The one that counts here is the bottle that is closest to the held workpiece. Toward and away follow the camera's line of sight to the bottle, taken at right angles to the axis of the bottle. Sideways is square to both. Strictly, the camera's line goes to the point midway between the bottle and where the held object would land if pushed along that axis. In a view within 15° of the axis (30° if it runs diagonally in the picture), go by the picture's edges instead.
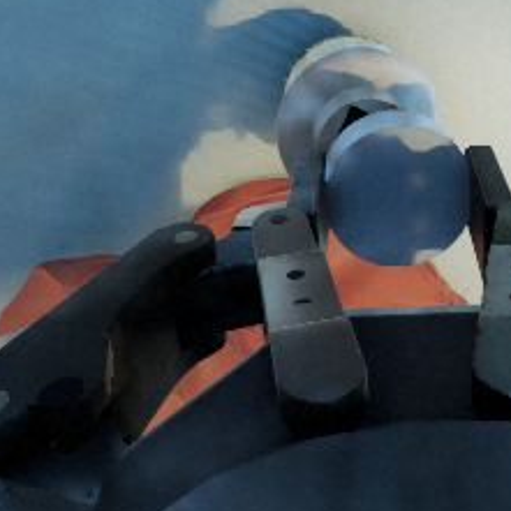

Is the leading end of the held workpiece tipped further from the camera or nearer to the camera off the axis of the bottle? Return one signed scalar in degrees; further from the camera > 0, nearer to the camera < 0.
-4

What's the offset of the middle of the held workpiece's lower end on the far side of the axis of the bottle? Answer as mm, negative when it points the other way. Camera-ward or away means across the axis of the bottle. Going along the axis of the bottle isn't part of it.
6.6

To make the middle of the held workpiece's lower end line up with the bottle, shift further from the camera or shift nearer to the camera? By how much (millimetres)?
nearer, 6.6 mm
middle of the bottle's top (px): [369, 151]
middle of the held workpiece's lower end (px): [393, 178]
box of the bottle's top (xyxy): [316, 99, 421, 201]
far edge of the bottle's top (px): [389, 197]
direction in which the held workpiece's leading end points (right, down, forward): [-0.13, -0.30, 0.94]

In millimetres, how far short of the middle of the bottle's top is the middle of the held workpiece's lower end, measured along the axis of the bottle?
Can't tell exactly from nearly end-on: about 7 to 28 mm. A look from the side would help.
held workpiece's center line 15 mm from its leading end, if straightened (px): [400, 194]
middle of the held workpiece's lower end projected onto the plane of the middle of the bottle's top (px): [387, 166]
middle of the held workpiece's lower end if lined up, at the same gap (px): [373, 162]
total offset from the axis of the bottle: 7.3 mm
